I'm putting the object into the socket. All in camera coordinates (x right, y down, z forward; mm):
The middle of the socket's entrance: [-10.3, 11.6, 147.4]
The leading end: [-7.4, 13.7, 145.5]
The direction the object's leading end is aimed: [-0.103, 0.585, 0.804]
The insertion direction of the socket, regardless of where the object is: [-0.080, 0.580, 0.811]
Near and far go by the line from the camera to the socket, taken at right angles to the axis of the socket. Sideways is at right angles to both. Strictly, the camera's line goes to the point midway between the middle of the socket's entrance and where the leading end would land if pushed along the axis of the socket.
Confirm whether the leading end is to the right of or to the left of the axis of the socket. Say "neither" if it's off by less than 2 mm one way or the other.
Right
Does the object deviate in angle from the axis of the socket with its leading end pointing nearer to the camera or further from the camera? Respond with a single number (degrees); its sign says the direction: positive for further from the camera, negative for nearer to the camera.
0
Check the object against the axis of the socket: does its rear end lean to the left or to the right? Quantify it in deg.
Right, 1°
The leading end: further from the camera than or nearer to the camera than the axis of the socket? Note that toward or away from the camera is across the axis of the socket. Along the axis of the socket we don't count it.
Nearer
